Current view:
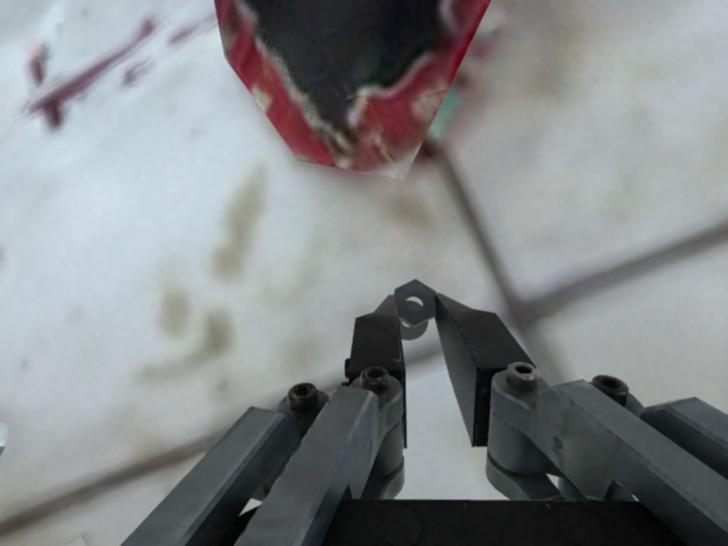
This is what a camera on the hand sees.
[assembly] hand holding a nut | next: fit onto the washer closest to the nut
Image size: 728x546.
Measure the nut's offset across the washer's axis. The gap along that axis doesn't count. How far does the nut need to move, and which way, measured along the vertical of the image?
5.2 mm toward the bottom
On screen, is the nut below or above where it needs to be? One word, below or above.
above
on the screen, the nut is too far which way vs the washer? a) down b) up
b
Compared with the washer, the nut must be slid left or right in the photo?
Left
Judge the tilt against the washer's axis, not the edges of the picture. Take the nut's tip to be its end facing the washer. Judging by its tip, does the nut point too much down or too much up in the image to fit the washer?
down
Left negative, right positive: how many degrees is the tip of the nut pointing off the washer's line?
-8°
